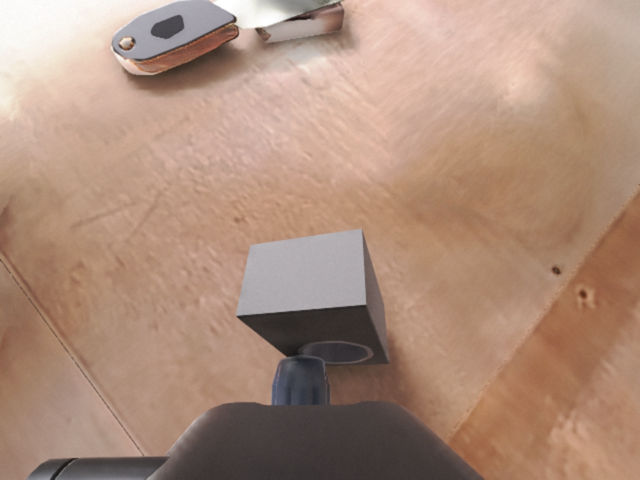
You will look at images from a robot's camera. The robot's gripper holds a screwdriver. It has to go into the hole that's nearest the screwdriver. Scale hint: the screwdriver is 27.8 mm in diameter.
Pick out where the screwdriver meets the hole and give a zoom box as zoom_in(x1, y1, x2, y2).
zoom_in(210, 280, 410, 480)
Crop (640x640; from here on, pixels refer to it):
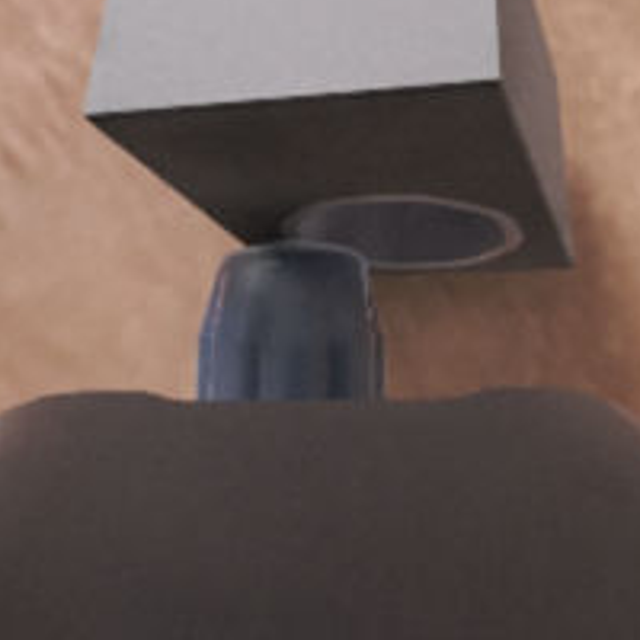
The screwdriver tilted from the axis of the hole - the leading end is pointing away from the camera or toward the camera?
toward
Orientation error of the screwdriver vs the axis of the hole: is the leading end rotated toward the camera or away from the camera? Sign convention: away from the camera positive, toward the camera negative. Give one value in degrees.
-16
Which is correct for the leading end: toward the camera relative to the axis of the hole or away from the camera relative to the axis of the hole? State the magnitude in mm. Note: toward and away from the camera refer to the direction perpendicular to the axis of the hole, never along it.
toward, 2.7 mm
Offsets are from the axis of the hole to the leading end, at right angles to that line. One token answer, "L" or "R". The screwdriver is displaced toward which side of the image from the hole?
L
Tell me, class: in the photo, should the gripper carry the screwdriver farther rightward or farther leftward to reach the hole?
It should carry it farther rightward.
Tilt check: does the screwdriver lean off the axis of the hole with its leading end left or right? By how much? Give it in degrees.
left, 3°
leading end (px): (293, 238)
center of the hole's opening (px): (401, 235)
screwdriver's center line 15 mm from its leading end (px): (291, 343)
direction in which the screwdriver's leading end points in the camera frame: [0.00, -0.94, 0.35]
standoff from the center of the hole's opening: 2.0 mm
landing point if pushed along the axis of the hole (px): (294, 225)
